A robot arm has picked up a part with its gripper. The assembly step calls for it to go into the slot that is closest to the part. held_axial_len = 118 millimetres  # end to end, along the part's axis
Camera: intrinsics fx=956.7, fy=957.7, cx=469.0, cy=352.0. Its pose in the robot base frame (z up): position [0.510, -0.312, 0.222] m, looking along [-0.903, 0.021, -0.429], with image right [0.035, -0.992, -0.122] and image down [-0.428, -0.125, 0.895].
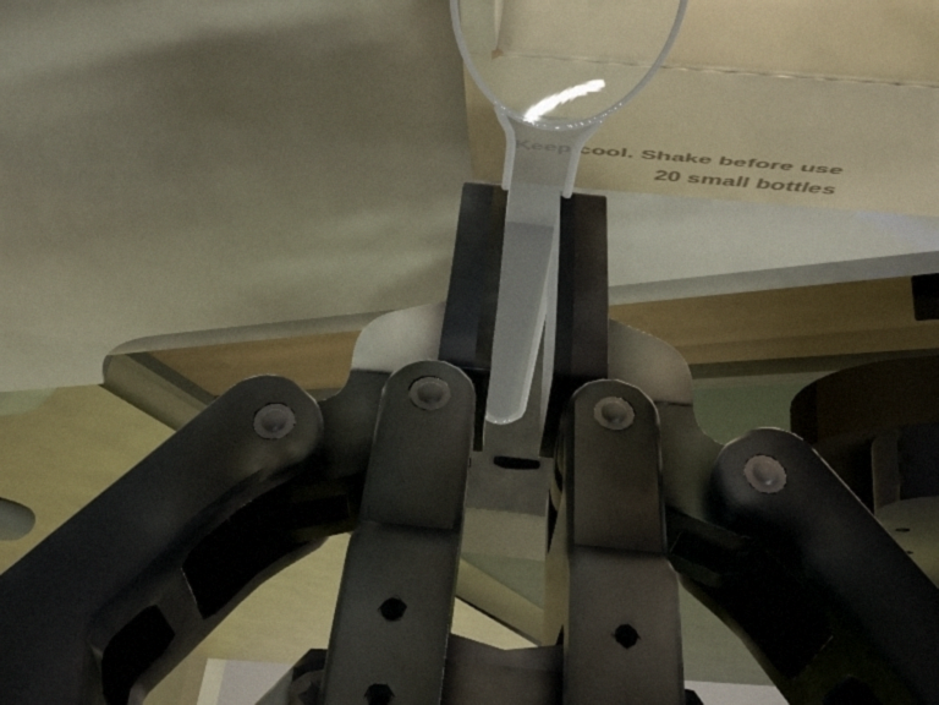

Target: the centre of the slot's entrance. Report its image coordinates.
(516, 463)
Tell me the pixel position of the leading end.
(497, 420)
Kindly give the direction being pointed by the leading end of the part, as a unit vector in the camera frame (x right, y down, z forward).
[-0.07, 0.59, 0.80]
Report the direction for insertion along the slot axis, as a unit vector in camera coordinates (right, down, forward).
[-0.04, 0.43, 0.90]
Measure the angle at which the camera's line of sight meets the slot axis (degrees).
19 deg
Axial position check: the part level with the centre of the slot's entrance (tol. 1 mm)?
No
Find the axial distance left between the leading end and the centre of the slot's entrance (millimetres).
31.6 mm
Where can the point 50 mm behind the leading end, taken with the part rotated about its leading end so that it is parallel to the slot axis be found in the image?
(516, 309)
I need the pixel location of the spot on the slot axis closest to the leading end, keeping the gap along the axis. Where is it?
(528, 415)
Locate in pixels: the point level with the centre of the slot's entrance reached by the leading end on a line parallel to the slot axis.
(489, 468)
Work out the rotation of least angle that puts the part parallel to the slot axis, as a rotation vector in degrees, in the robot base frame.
[0, -11, 1]
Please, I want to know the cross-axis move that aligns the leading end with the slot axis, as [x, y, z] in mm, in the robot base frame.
[0.0, -6.2, -2.2]
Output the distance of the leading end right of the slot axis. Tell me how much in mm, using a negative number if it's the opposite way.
-6.0
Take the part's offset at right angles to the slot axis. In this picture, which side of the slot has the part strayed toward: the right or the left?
It has strayed toward the left.
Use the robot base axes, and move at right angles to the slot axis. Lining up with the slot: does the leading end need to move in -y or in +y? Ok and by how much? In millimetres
-y, 6.2 mm
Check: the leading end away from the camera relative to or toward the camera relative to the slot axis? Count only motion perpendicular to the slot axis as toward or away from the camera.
Toward
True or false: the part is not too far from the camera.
True
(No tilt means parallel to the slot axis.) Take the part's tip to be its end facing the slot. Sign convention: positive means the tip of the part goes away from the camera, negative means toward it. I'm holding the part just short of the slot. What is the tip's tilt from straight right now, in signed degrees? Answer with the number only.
-11
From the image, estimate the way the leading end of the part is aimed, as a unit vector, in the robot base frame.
[-0.98, 0.01, 0.19]
